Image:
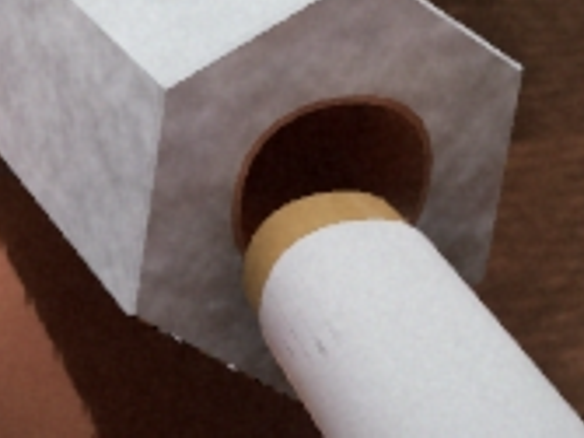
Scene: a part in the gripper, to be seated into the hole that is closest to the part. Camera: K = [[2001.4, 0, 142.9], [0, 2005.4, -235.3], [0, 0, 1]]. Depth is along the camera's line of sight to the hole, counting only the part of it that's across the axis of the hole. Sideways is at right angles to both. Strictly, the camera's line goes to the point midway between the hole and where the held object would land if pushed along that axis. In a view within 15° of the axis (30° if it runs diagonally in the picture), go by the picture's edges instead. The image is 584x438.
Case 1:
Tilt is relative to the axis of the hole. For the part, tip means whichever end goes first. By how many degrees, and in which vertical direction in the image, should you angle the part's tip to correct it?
7° down
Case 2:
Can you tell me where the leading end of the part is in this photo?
(319, 252)
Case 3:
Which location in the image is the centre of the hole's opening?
(334, 189)
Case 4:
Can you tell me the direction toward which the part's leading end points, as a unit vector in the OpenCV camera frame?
[-0.33, -0.35, 0.88]
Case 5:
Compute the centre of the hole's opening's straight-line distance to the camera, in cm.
17.1 cm
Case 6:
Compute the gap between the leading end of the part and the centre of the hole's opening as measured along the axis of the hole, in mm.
1.9
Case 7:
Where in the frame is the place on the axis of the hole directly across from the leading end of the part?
(345, 199)
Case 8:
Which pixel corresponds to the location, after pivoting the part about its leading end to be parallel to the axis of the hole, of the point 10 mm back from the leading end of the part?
(380, 312)
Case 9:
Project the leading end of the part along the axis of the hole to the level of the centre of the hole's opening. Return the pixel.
(308, 241)
